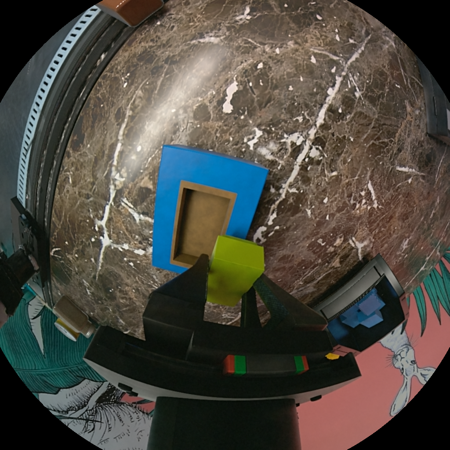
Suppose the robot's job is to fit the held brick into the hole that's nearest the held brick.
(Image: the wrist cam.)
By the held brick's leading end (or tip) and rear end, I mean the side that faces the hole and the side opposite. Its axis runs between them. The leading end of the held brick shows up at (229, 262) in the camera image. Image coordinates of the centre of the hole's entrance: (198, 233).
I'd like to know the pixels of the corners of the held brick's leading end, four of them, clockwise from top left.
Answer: (222, 233), (258, 243), (234, 282), (206, 276)

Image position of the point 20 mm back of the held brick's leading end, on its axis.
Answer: (226, 283)

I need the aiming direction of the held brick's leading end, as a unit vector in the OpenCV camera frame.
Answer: [0.11, -0.65, 0.75]

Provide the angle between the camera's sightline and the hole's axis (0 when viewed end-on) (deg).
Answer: 31°

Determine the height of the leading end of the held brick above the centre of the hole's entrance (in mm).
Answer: 10.4 mm

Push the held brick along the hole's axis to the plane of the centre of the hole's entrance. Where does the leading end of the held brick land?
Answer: (229, 254)

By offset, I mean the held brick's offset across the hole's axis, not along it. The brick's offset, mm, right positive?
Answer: 27.8 mm

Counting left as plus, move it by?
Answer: 27.8 mm

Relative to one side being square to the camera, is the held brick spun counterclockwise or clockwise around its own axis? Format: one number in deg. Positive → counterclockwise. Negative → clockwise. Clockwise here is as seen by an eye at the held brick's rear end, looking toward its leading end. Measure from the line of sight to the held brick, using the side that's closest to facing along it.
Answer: -12

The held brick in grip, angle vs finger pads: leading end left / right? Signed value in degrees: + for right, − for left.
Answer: 1

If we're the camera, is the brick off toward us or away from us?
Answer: away from us

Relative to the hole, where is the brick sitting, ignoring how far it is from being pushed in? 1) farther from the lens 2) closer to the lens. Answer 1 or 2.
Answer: 1

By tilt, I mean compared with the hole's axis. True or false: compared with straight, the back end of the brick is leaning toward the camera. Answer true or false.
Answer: false

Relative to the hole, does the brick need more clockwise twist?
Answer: No.

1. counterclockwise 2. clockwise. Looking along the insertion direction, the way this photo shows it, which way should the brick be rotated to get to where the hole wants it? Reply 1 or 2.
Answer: 1

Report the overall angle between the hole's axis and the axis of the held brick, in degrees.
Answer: 16°
